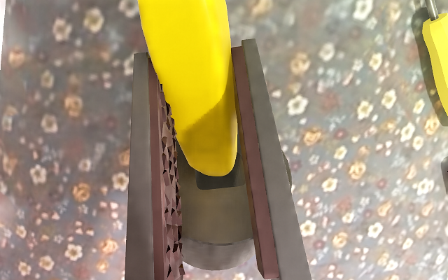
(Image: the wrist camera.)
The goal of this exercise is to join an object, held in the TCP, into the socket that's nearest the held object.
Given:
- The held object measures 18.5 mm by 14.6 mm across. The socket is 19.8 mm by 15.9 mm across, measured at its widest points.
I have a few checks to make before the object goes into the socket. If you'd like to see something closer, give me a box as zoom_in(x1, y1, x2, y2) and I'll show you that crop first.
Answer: zoom_in(120, 20, 330, 230)
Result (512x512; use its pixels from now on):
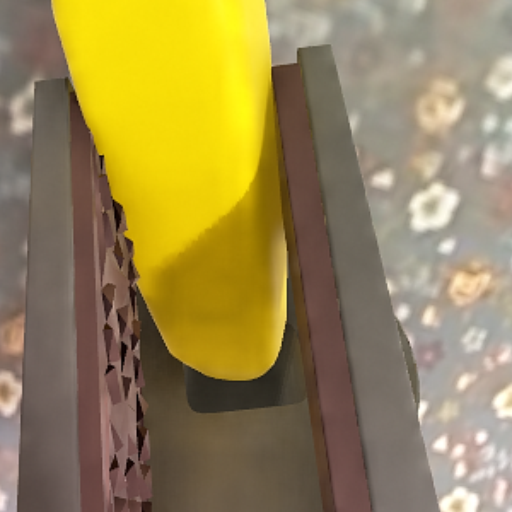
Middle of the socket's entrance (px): [244, 365]
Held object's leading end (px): [233, 353]
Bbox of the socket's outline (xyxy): [179, 320, 312, 415]
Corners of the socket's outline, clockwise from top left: [179, 330], [294, 320], [312, 402], [188, 415]
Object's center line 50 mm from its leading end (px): [178, 80]
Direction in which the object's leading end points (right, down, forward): [0.09, 0.63, 0.77]
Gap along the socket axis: 5.0 mm
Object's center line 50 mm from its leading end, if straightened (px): [256, 97]
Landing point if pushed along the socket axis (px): [231, 368]
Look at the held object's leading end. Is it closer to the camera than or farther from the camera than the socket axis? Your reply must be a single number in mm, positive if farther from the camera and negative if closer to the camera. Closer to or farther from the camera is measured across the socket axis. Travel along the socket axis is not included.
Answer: -0.8
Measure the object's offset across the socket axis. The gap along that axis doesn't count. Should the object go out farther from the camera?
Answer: Yes
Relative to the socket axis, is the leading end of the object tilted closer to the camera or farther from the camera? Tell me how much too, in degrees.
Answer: Closer, 3°
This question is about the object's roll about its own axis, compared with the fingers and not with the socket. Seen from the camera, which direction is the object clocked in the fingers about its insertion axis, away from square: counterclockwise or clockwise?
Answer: clockwise
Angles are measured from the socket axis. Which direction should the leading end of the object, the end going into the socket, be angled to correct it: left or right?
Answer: left
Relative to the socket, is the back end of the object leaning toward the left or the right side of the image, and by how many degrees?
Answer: Toward the left side, 9 degrees
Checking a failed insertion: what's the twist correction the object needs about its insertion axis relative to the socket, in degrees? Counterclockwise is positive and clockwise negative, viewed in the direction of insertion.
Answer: 19°
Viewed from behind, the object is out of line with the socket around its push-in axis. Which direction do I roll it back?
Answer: Counterclockwise
